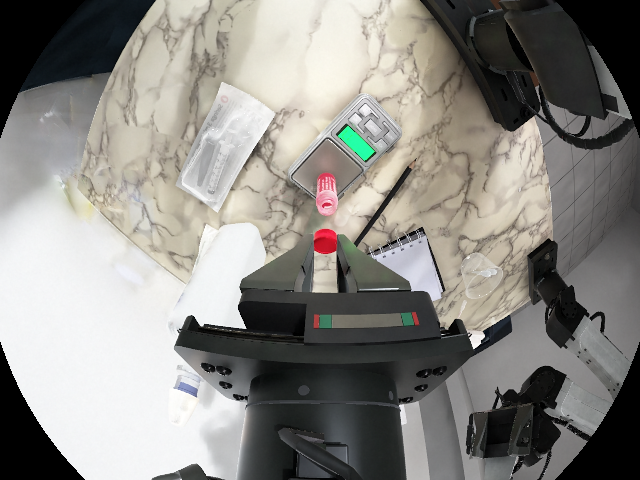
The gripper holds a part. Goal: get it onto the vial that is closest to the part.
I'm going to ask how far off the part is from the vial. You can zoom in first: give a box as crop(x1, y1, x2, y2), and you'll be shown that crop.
crop(280, 170, 380, 270)
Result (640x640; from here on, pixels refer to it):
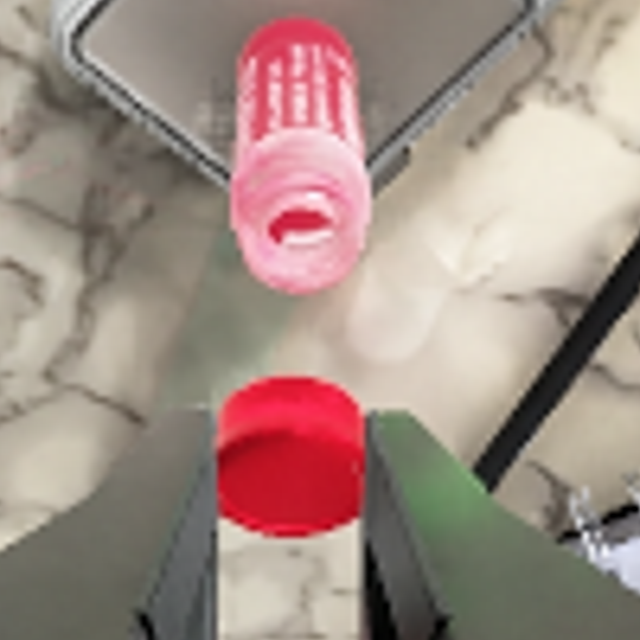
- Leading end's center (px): [290, 423]
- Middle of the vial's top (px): [301, 242]
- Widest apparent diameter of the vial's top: 123 px
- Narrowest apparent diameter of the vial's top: 108 px
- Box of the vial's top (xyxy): [240, 187, 362, 295]
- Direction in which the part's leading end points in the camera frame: [0.01, -0.76, 0.65]
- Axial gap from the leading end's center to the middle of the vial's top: 35.3 mm
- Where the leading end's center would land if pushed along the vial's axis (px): [289, 265]
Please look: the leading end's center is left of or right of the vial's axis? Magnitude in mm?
Left, 1.7 mm
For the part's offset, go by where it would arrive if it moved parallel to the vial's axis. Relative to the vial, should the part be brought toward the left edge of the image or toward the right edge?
It should be brought toward the right edge.
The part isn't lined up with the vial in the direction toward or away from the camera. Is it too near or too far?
Too far
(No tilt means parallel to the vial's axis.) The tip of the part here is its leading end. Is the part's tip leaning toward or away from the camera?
It's leaning toward the camera.
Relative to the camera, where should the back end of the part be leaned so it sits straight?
Toward the camera
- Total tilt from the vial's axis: 13.7°
